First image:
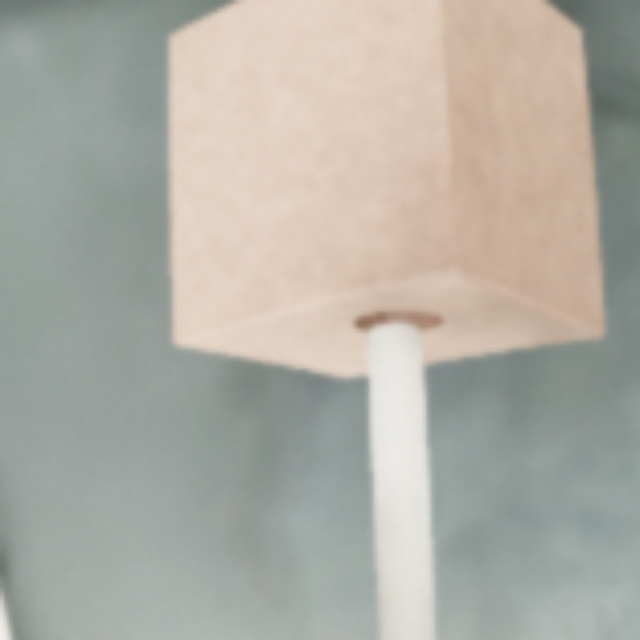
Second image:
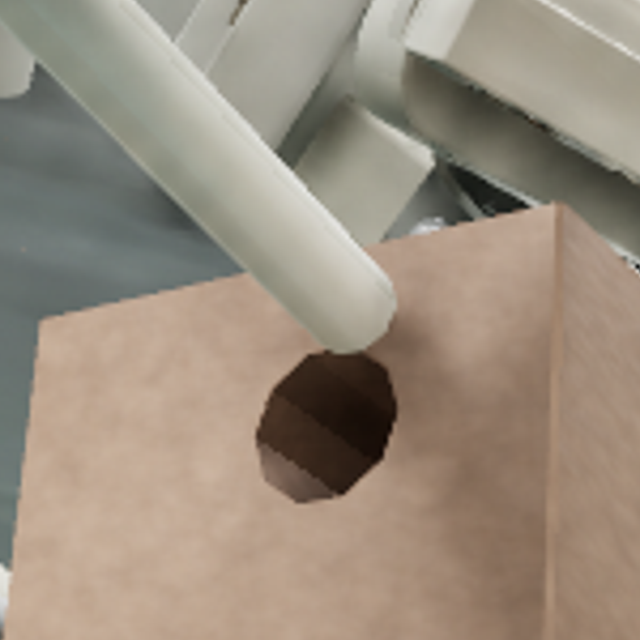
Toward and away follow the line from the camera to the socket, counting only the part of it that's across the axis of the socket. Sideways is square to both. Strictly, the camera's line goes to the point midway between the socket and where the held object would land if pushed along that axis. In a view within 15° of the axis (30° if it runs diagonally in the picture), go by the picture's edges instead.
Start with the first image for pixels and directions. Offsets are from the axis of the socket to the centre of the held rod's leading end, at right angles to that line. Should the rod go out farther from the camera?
Yes
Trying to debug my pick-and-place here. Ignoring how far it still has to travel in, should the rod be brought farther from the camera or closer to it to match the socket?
Farther
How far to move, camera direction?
6 mm away from the camera.
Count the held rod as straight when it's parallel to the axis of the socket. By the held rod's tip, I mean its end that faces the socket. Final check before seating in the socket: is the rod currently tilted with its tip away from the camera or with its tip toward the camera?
It is tilted with its tip 5° away from the camera.
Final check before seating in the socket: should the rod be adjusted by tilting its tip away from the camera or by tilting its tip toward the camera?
It should be adjusted by tilting its tip 5° toward the camera.
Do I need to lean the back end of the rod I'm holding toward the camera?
No.
